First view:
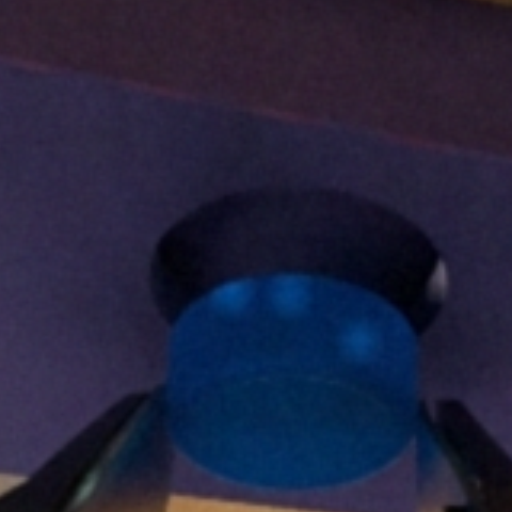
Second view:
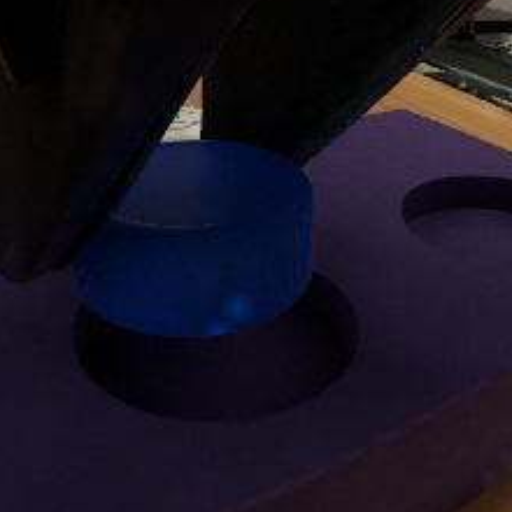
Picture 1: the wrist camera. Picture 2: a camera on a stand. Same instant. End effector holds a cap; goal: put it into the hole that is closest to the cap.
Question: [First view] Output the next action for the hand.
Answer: Shift the cap 4.9 mm toward the camera. Then push it straight in.
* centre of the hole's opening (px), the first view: [298, 289]
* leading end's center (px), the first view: [294, 352]
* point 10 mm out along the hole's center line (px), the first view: [296, 355]
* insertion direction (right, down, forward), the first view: [-0.01, -0.83, 0.57]
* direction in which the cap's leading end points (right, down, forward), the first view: [-0.02, -0.83, 0.56]
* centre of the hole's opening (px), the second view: [215, 320]
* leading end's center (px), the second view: [192, 265]
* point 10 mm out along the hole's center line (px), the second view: [214, 253]
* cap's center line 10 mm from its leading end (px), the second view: [188, 194]
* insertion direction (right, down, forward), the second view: [0.01, 0.93, 0.36]
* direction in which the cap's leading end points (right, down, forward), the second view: [0.02, 0.93, 0.36]
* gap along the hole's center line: 5.9 mm
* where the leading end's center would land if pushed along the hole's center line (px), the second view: [193, 303]
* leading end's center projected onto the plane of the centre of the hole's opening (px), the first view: [295, 314]
